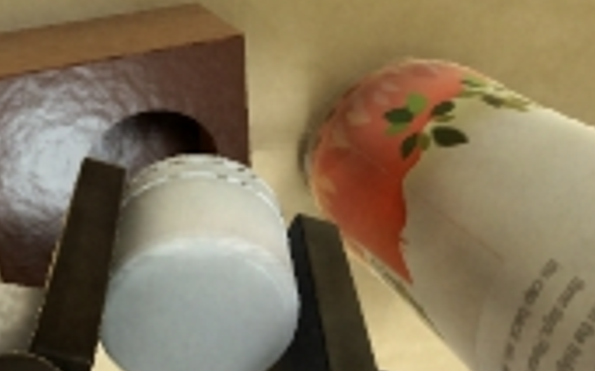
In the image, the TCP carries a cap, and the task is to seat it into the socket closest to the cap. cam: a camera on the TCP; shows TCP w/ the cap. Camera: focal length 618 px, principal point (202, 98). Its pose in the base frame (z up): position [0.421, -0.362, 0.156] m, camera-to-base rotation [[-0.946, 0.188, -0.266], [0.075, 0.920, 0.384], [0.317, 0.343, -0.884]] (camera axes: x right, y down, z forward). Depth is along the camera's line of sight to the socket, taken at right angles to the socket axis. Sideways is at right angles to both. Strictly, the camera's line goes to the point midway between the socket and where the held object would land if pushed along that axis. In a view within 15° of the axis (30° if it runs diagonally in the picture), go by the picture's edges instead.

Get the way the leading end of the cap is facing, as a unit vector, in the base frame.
[-0.27, 0.00, -0.96]
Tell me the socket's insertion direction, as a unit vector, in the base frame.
[0.00, 0.00, -1.00]
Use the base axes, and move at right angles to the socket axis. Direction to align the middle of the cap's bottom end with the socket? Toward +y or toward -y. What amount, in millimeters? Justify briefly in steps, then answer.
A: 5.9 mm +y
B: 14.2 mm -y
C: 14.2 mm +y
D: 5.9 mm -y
Move to the right ≈ -2.0 mm, along [-0.94, -0.33, 0.00]
Move away from the viewer ≈ 5.6 mm, along [-0.33, 0.94, 0.00]
y: -2.0 × -0.33 + 5.6 × 0.94 = 5.9 mm
So: A
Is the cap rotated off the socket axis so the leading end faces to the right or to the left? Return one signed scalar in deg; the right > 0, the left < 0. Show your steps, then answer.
Leading end at (194, 231)
20 mm back along its center line: (198, 310)
If it were straight, that would be at (235, 303)
The difference has a component of 35.5 px to the left
At about 6.86 px/mm, that's 35.5 / 6.86 = 5.2 mm
Its rear end leans asin(5.2 / 20) = 15° that way, so its leading end points to the right
So: 15
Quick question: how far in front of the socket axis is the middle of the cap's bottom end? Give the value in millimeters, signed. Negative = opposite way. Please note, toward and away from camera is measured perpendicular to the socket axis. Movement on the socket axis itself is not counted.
5.6
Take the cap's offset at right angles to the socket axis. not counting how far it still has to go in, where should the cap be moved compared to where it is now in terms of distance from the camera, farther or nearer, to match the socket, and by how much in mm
farther, 5.6 mm
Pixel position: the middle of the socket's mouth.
(152, 175)
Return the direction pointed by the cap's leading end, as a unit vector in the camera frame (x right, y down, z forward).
[-0.05, -0.39, 0.92]
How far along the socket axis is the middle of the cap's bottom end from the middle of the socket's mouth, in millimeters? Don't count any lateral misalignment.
33.0 mm
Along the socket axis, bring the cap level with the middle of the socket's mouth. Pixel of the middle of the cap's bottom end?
(149, 152)
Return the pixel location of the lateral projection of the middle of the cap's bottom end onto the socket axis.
(196, 258)
